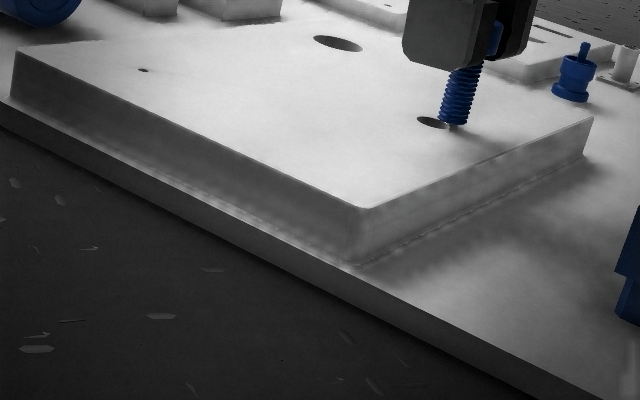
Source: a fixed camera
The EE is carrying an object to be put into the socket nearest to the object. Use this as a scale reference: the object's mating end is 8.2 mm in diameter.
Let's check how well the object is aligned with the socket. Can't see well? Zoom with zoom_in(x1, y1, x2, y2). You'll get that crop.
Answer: zoom_in(380, 20, 500, 140)
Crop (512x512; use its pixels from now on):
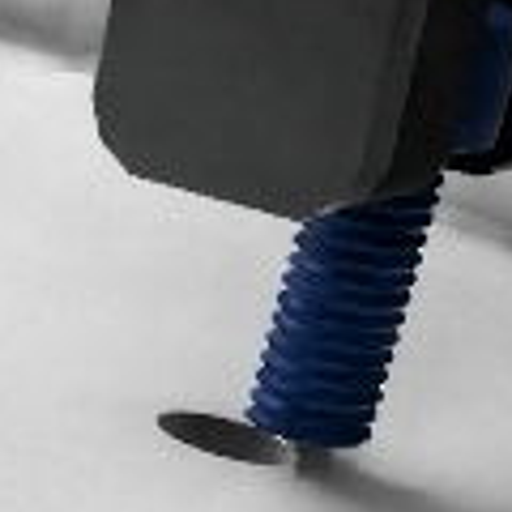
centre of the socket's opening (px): x=227, y=437
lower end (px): x=306, y=429
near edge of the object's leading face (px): x=302, y=445
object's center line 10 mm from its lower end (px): x=348, y=279
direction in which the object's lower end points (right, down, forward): [-0.22, 0.91, 0.35]
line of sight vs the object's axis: 75°
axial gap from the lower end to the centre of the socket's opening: 2 mm
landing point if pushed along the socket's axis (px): x=298, y=456
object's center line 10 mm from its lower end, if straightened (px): x=350, y=280

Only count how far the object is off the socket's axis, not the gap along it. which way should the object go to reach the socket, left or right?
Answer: left

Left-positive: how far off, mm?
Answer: -5 mm

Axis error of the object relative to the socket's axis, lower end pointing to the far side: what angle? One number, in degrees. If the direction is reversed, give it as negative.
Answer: 0

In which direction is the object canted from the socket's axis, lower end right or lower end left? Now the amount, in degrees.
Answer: right, 1°
